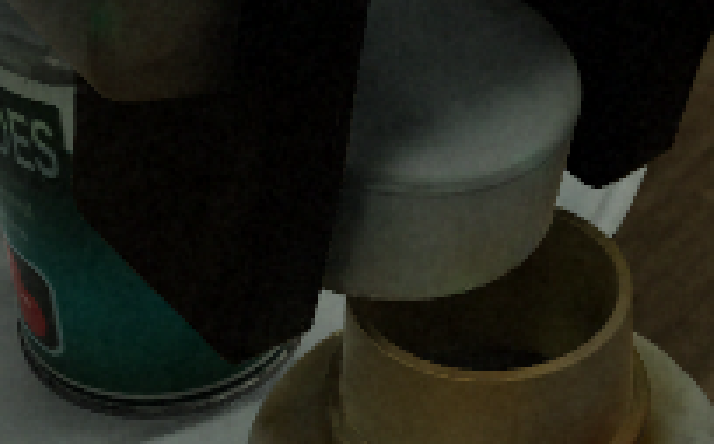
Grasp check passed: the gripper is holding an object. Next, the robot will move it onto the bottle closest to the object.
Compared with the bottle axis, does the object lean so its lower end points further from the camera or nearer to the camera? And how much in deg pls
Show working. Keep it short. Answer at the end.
Lower end at (375, 177)
10 mm back along its center line: (395, 77)
If it were straight, that would be at (372, 70)
The difference has a component of 5.3 px nearer to the camera
At about 7.86 px/mm, that's 5.3 / 7.86 = 0.7 mm
Its top leans asin(0.7 / 10) = 4° that way, so its lower end points further from the camera
Answer: 4° further
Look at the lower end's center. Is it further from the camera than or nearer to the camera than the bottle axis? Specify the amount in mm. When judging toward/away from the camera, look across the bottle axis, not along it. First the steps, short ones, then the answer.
Lower end at (375, 177), bottle at (487, 281)
Gap along the axis ≈ 7.5 mm
Pushed straight on, it lands at (377, 251)
Its miss has a component of 30.9 px further from the camera
Scale that way ≈ 8.2 px/mm
Offset = 30.9 / 8.2 = 3.8 mm
Answer: 3.8 mm further
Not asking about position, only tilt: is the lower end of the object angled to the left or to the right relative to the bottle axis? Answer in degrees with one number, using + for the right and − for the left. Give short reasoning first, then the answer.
Lower end at (375, 177)
10 mm back along its center line: (395, 77)
If it were straight, that would be at (372, 70)
The difference has a component of 23.0 px to the right
At about 13.65 px/mm, that's 23.0 / 13.65 = 1.7 mm
Its top leans asin(1.7 / 10) = 10° that way, so its lower end points to the left
Answer: -10
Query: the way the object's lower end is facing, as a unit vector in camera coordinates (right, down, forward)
[-0.05, 0.64, 0.77]
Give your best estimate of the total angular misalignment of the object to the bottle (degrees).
10
